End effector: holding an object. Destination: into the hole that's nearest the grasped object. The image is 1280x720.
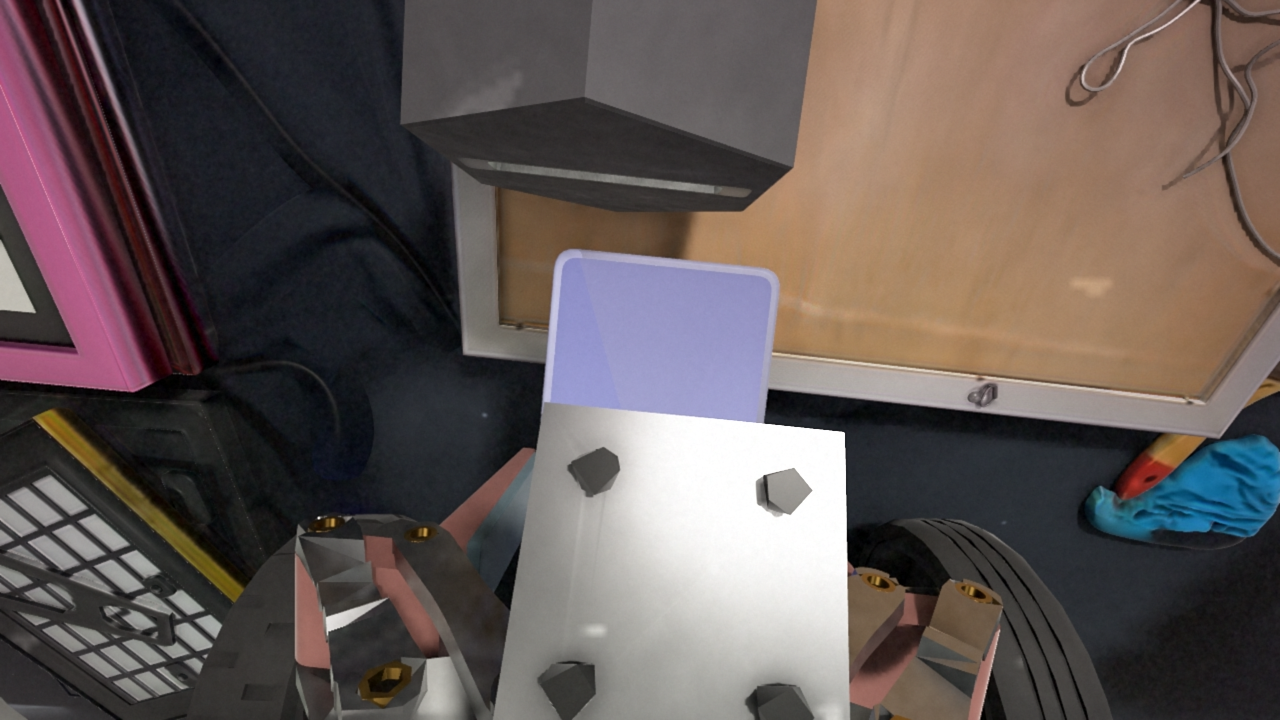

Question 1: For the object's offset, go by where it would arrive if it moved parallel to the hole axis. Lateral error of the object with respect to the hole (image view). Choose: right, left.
Right
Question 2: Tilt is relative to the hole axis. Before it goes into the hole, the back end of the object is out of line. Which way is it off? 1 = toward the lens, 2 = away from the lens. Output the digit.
1
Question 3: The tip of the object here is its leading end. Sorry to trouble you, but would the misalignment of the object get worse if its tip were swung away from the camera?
Yes
